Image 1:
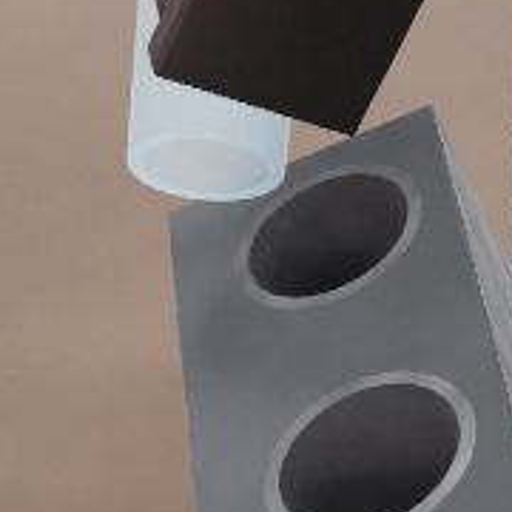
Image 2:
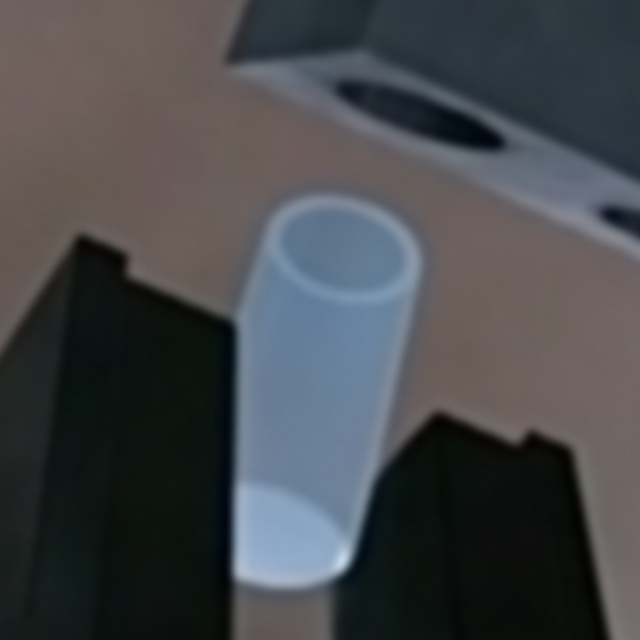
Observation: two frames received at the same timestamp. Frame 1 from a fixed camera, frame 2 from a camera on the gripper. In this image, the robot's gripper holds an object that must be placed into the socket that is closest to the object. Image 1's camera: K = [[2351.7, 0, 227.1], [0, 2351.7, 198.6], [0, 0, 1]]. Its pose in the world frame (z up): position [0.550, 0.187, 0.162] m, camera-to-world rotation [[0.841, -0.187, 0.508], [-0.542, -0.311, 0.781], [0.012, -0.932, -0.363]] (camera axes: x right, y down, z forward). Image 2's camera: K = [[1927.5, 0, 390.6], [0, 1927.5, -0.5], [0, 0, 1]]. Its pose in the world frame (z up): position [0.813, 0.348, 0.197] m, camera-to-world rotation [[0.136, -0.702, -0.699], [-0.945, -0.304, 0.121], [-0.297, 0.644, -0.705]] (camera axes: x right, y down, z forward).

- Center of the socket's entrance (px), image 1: (327, 234)
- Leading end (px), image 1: (205, 165)
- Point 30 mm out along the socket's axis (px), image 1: (201, 7)
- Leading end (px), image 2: (343, 251)
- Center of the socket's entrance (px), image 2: (420, 116)
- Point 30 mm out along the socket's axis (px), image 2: (314, 420)
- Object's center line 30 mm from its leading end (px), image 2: (269, 514)
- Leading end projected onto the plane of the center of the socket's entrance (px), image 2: (388, 120)
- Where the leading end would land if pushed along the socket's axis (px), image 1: (262, 263)
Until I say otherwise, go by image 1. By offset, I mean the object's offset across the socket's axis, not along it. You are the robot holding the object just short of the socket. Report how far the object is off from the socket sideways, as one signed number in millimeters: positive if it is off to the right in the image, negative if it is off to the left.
-7 mm
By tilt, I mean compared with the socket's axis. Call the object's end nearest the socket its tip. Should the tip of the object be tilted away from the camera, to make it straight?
Yes
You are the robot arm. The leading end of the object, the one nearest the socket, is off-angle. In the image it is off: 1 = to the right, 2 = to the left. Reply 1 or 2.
2
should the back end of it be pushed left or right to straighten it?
left
